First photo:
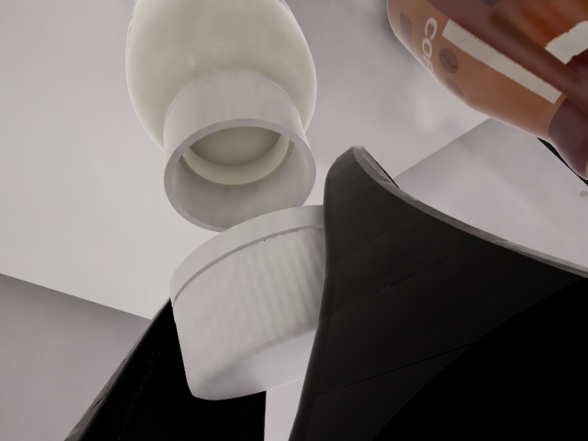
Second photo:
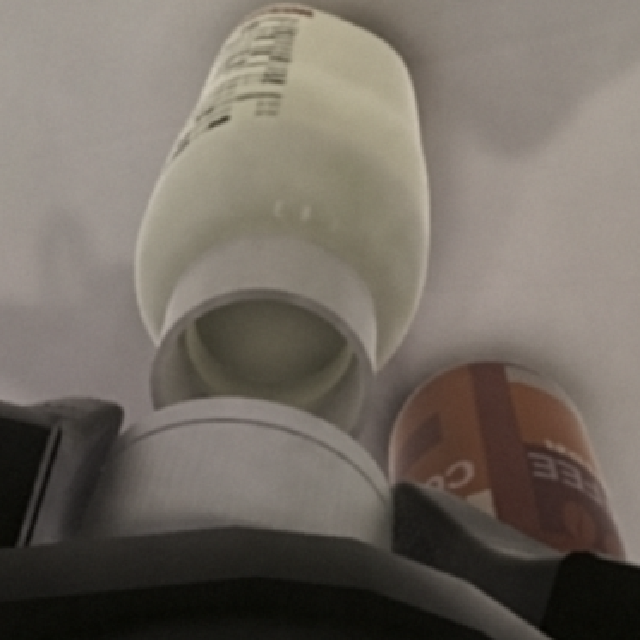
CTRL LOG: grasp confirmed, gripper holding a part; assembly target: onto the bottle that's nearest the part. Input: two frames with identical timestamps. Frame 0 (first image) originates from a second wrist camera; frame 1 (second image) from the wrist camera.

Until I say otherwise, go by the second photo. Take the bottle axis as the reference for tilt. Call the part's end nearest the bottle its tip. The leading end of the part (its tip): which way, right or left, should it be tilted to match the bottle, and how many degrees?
Left, 2°

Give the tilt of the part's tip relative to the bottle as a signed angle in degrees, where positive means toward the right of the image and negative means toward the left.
+2°

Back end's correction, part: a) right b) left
a

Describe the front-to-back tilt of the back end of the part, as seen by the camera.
Leaning away from the camera

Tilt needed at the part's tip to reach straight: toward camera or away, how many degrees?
Away, 11°

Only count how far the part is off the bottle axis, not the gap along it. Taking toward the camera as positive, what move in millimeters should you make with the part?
4.4 mm

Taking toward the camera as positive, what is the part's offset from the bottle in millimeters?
-4.4 mm

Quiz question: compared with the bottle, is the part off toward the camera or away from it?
Away from it
